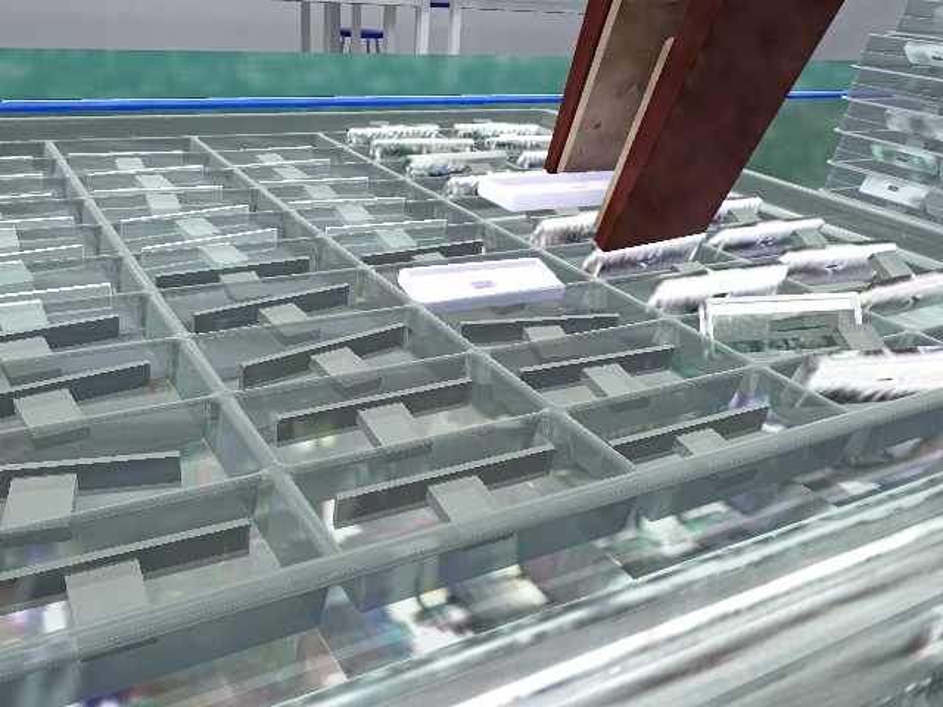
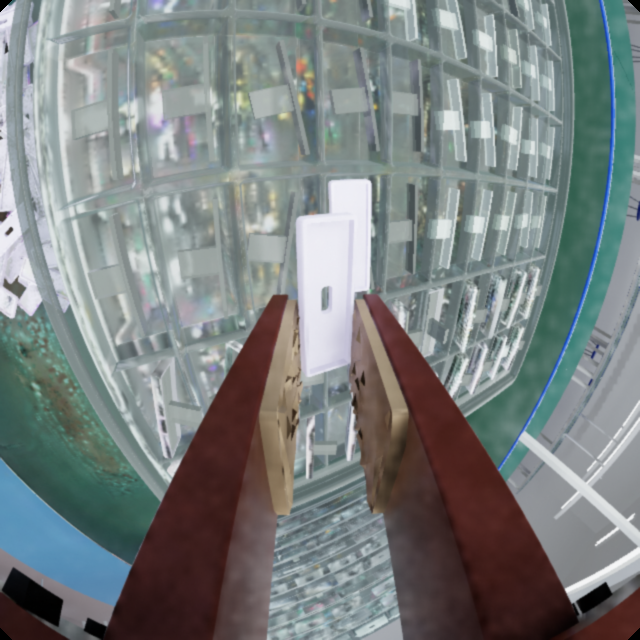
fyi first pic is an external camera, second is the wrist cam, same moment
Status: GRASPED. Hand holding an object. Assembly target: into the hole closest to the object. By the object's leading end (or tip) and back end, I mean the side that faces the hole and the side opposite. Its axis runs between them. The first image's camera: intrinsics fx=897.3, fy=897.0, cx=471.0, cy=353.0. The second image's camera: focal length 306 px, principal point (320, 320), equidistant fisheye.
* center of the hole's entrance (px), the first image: (544, 311)
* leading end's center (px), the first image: (576, 197)
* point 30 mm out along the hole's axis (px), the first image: (562, 155)
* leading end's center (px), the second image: (323, 297)
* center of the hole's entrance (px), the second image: (286, 252)
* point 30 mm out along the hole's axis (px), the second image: (343, 293)
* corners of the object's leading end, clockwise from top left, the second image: (294, 216), (350, 211), (344, 357), (300, 371)
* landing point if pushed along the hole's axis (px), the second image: (286, 266)
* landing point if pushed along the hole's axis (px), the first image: (562, 309)
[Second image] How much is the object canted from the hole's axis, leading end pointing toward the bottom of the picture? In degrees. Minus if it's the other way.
0
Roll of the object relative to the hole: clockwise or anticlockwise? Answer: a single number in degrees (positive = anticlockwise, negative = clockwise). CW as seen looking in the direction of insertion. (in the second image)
-1
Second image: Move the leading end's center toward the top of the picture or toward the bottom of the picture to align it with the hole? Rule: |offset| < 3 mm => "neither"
up
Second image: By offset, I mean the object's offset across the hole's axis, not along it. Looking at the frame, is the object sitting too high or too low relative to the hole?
Too low
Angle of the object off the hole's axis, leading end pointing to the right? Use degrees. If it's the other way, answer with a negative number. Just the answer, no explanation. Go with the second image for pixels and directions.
0
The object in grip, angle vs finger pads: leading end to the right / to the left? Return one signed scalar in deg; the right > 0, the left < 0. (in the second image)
-26
